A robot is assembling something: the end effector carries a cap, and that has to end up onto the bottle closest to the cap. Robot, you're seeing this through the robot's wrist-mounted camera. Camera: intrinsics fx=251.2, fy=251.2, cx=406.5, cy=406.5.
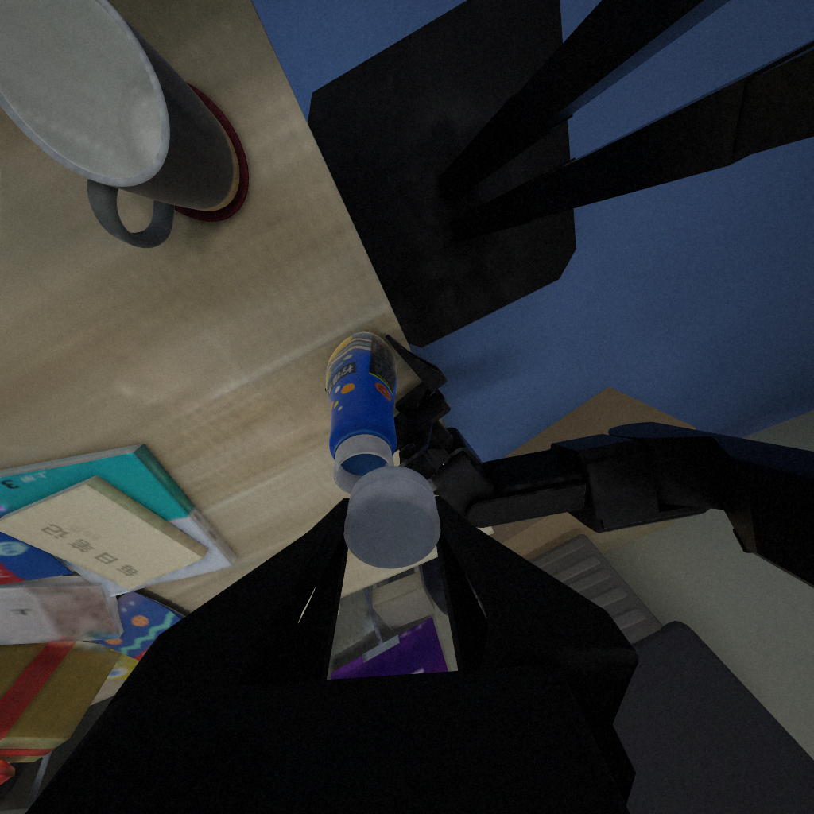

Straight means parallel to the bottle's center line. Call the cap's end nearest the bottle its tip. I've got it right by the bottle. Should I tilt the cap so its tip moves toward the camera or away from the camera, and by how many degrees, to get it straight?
Tip toward the camera, 10°
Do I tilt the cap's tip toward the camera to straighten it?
Yes.
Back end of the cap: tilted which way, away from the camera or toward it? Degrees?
Toward the camera, 10°
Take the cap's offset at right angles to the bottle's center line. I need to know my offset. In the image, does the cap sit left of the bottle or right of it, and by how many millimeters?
Right of it, 13 mm
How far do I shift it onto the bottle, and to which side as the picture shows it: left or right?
13 mm to the left
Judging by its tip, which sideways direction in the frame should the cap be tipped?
Left
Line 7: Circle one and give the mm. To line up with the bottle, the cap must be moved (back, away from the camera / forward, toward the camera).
Back, away from the camera, 3 mm
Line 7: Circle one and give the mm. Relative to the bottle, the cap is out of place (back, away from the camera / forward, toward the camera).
Forward, toward the camera, 3 mm
